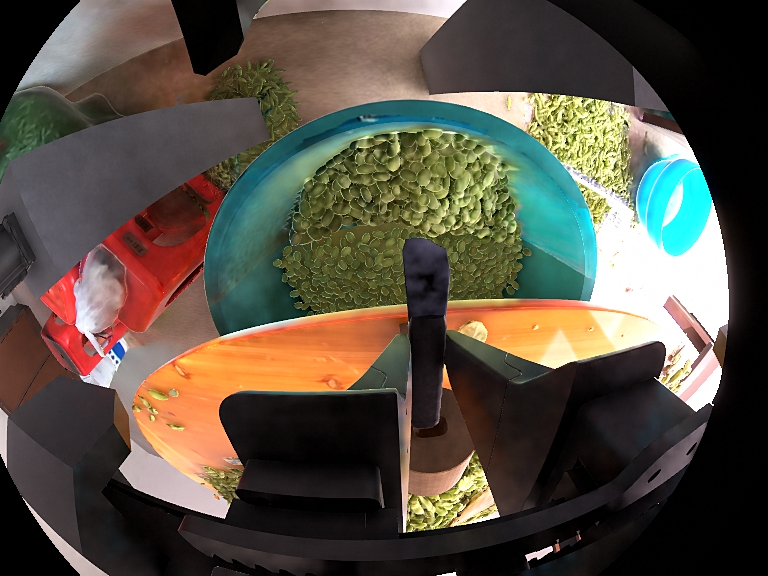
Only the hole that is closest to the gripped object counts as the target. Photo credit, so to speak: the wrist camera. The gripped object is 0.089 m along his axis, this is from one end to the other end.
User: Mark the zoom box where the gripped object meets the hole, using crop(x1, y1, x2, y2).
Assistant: crop(380, 340, 520, 480)
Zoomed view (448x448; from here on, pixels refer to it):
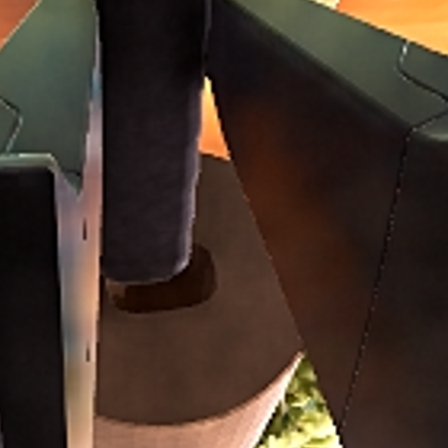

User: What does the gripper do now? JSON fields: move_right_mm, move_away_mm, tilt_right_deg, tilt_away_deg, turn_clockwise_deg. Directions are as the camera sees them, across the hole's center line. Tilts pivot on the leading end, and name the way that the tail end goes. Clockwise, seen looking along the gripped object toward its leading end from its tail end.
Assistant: {"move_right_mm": 3.2, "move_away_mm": 0.6, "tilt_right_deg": 0, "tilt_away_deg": -14, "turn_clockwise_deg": 0}

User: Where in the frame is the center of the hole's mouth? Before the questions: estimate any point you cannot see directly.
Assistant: [161, 277]

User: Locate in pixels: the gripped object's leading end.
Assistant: [140, 273]

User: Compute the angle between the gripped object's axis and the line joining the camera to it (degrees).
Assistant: 38.9

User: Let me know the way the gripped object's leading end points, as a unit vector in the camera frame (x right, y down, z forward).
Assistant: [0.05, 0.91, 0.40]

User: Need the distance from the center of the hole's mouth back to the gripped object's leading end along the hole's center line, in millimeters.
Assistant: 3

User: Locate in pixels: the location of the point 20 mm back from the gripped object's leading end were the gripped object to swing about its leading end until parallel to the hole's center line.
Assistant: [143, 209]

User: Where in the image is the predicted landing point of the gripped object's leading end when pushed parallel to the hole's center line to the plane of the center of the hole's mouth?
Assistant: [140, 279]

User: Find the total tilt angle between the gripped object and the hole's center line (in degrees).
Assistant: 13.6
